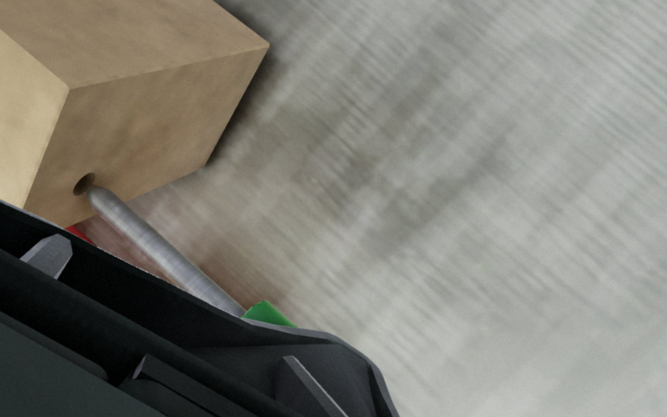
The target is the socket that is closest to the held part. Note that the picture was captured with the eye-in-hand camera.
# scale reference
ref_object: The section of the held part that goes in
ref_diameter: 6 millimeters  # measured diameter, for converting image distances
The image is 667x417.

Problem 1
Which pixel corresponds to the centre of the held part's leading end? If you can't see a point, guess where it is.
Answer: (90, 189)
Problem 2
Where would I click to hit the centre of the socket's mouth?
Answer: (84, 184)
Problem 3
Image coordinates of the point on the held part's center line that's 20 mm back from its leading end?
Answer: (150, 243)
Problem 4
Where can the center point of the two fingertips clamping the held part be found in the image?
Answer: (282, 366)
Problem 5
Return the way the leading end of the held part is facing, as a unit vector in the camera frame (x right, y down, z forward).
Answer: [-0.74, -0.61, 0.28]
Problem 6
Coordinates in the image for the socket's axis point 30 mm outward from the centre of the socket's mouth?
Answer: (181, 268)
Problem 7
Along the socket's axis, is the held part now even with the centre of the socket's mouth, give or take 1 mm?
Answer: yes
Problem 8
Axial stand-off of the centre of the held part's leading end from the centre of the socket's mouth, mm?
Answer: 0.4 mm
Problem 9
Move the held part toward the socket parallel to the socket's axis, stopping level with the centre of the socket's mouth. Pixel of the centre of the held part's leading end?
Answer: (88, 188)
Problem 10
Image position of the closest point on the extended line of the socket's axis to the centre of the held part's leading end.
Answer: (85, 185)
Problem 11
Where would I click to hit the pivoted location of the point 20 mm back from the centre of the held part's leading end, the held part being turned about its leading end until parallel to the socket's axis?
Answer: (152, 243)
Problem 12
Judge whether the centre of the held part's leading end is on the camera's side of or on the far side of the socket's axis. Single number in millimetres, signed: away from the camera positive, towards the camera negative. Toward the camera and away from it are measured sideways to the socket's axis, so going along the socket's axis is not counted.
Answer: +3.3
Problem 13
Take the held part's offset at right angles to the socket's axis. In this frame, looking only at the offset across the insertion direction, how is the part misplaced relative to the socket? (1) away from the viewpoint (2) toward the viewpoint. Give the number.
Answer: 1
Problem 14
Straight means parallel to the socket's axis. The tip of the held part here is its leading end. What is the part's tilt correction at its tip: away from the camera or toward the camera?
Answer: The tip needs 4° toward the camera.
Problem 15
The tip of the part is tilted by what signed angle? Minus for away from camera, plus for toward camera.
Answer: -4°
